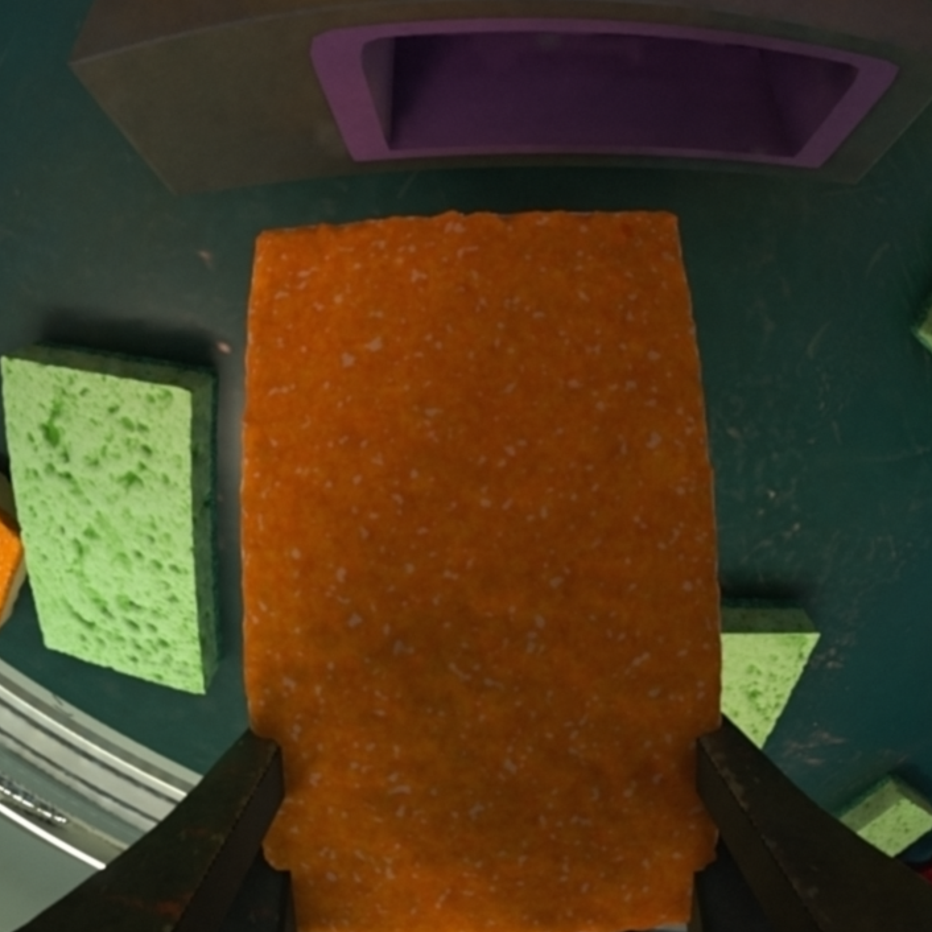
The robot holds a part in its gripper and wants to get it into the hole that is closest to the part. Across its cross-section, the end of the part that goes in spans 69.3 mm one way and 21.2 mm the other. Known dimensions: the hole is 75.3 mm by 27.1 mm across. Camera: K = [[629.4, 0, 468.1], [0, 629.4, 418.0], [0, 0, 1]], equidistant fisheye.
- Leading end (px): [465, 238]
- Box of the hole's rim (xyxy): [356, 39, 864, 158]
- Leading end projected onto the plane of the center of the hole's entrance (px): [463, 172]
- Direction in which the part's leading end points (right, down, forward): [-0.04, -0.98, 0.21]
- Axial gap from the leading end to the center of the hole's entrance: 14 mm

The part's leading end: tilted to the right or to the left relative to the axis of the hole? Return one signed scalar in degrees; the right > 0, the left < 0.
0

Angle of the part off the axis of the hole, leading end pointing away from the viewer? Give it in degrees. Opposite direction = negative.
0

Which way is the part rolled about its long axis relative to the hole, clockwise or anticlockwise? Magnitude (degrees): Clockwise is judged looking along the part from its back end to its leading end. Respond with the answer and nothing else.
0°
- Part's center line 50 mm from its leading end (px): [477, 538]
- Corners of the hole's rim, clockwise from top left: [356, 39], [864, 66], [798, 158], [383, 151]
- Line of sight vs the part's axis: 62°

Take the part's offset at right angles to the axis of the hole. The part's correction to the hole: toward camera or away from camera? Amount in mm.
Toward camera, 19 mm.

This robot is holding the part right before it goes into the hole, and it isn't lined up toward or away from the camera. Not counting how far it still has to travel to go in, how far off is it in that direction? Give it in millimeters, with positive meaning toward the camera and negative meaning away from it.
-19 mm
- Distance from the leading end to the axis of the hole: 32 mm
